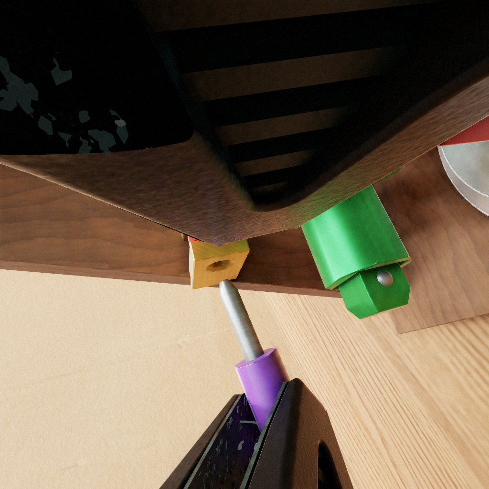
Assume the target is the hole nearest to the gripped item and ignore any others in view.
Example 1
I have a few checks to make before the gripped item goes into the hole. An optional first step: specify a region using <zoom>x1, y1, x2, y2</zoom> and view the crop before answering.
<zoom>140, 240, 300, 400</zoom>
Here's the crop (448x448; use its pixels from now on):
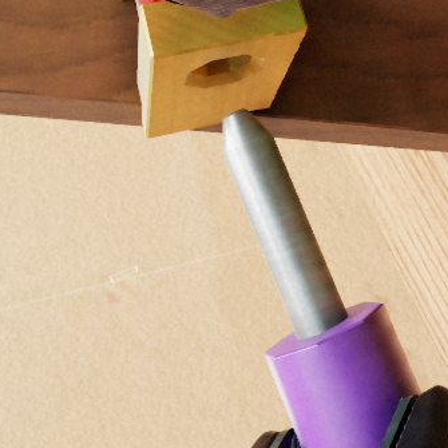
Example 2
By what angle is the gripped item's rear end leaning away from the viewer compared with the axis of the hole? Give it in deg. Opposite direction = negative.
+10
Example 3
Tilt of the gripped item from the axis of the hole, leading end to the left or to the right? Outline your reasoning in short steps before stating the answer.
Leading end at (234, 112)
30 mm back along its center line: (341, 372)
If it were straight, that would be at (306, 393)
The difference has a component of 40.0 px to the right
At about 9.73 px/mm, that's 40.0 / 9.73 = 4.1 mm
Its rear end leans asin(4.1 / 30) = 8° that way, so its leading end points to the left
Answer: Left
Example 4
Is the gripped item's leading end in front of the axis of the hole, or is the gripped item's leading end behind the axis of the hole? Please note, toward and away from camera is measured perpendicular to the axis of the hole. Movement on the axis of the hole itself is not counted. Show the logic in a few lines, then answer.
Leading end at (234, 112), hole at (224, 71)
Gap along the axis ≈ 2.6 mm
Pushed straight in, it lands at (228, 90)
Its miss has a component of 19.9 px away from the viewer
Scale that way ≈ 2.83 px/mm
Offset = 19.9 / 2.83 = 7.0 mm
Answer: Behind
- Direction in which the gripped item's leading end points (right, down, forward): [-0.39, -0.90, 0.18]
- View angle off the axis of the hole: 71°
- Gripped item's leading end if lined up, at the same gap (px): (230, 94)
